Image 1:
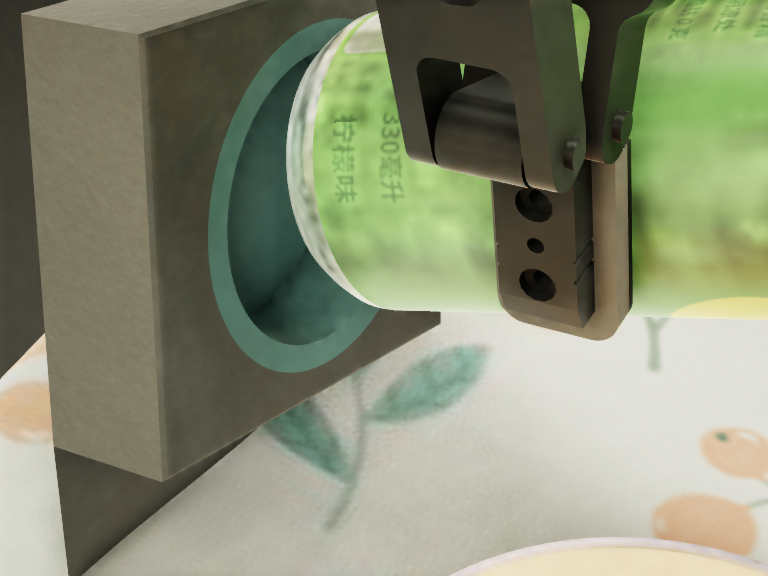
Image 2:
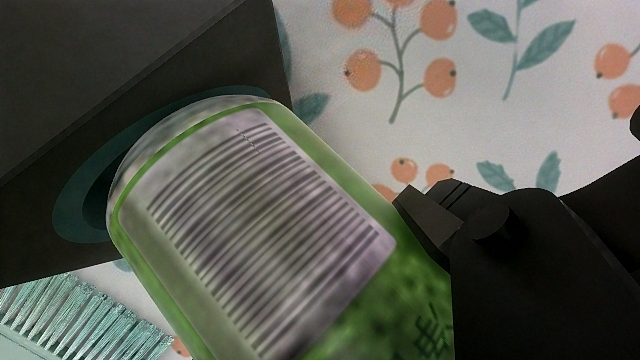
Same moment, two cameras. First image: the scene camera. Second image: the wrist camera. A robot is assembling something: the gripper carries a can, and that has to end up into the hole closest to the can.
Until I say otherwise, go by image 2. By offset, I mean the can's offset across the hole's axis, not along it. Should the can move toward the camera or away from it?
away

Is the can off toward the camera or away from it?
toward

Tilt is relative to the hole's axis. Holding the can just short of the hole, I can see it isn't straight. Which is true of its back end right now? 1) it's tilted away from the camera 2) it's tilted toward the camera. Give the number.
2

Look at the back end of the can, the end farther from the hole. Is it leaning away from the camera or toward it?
Toward it

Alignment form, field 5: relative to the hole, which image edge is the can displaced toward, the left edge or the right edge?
Right edge

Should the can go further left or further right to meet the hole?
left

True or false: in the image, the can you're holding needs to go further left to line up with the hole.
True
